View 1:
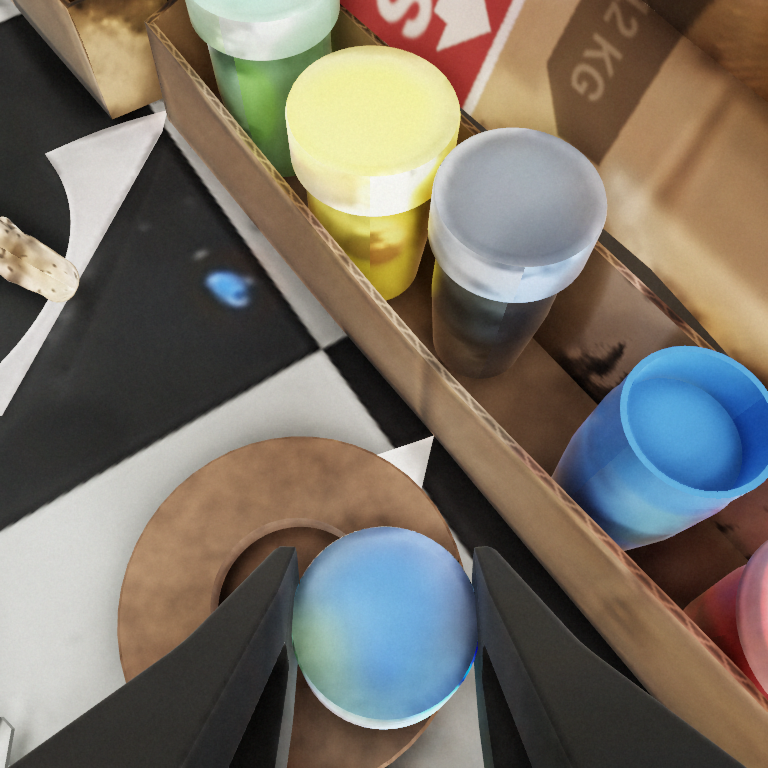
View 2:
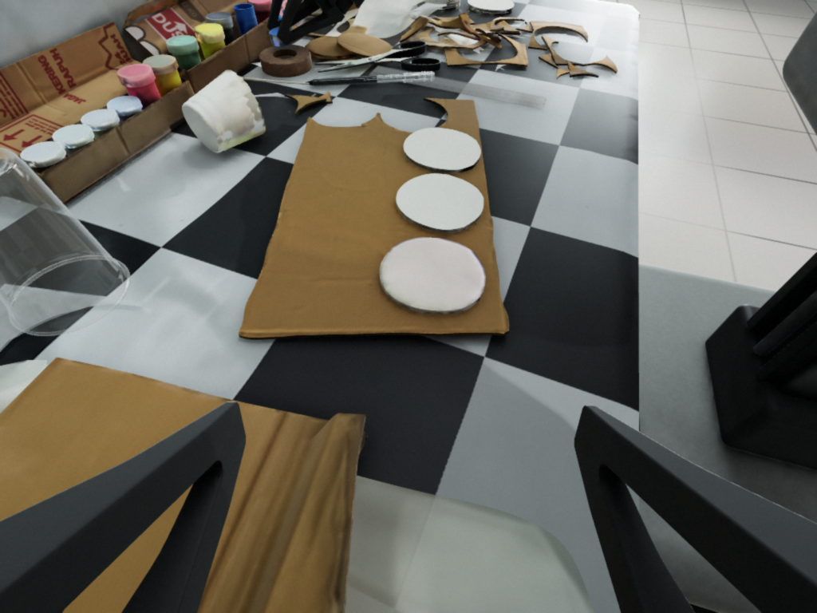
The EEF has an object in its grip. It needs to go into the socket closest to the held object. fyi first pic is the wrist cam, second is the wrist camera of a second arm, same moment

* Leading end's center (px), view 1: (383, 633)
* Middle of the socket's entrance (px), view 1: (294, 599)
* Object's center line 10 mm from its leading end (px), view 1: (385, 619)
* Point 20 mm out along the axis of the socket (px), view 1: (282, 581)
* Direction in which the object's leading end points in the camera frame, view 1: [-0.03, 0.50, 0.87]
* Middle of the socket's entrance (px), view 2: (284, 53)
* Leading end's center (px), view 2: (283, 41)
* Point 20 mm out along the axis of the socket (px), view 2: (281, 35)
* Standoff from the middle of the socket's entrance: 8.1 mm
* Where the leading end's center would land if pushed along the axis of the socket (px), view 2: (284, 48)
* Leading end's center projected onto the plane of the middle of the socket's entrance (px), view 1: (382, 637)
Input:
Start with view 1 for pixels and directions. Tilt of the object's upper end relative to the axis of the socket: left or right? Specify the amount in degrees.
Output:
0°
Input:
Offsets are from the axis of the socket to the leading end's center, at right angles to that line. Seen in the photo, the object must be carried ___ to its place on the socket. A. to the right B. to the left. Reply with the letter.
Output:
B
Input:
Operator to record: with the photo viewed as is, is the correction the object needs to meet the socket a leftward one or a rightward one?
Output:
Leftward
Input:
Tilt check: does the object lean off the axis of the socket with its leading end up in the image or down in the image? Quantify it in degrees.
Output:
6° down
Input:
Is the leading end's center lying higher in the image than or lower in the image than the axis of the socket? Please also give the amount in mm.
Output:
6.3 mm lower
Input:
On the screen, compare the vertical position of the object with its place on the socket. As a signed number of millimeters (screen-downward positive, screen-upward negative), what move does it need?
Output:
-6.3 mm
